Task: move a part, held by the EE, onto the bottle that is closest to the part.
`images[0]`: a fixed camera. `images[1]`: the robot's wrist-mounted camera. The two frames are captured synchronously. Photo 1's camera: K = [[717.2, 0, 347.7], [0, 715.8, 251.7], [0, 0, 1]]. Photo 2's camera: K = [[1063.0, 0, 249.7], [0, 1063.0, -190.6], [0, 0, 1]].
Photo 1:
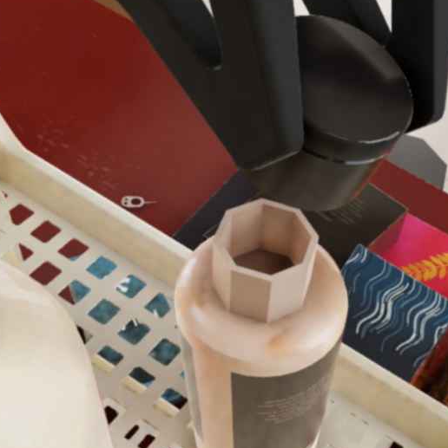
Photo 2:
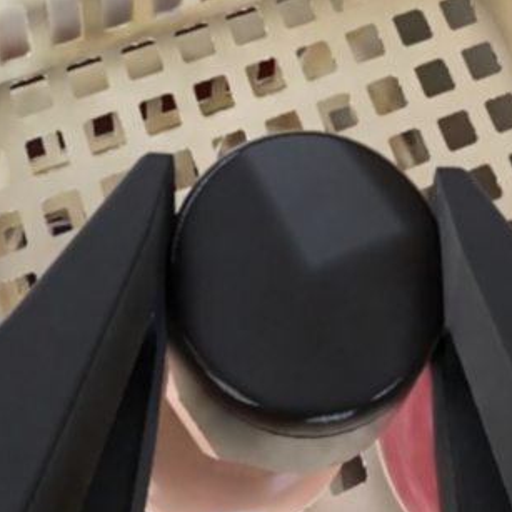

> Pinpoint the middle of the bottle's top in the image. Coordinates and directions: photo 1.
[266, 238]
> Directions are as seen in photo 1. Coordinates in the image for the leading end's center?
[298, 147]
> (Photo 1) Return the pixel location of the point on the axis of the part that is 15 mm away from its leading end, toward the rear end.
[333, 90]
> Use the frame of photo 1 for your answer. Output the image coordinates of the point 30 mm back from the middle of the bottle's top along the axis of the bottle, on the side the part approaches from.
[277, 131]
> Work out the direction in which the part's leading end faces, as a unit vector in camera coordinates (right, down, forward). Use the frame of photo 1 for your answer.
[-0.42, 0.49, 0.77]
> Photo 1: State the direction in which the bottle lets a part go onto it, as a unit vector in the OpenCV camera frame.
[-0.15, 0.60, 0.78]
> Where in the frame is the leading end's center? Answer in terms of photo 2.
[291, 327]
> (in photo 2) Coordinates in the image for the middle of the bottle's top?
[261, 371]
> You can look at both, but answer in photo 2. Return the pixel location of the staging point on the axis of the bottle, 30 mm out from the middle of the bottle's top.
[312, 370]
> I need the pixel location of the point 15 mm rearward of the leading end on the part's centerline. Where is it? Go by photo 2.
[295, 279]
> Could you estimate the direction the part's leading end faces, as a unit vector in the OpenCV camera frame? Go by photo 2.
[0.01, 0.66, 0.75]
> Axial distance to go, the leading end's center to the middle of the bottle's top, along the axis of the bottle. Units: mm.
29 mm
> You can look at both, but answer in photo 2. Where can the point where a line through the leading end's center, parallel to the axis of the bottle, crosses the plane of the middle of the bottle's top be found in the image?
[247, 336]
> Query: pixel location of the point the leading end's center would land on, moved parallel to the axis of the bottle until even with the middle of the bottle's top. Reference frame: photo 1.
[284, 247]
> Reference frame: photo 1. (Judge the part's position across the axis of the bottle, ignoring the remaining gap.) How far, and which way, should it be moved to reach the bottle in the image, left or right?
4 mm left
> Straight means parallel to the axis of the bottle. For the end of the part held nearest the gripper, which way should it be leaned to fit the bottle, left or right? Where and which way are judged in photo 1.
left
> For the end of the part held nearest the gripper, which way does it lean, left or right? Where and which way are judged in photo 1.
right
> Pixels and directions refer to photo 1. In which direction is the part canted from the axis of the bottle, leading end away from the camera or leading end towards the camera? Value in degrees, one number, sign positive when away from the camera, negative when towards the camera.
4
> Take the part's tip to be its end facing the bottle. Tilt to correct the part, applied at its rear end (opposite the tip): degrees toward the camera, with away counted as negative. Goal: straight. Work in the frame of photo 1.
-4°
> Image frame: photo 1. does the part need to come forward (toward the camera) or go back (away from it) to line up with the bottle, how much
back, 2 mm
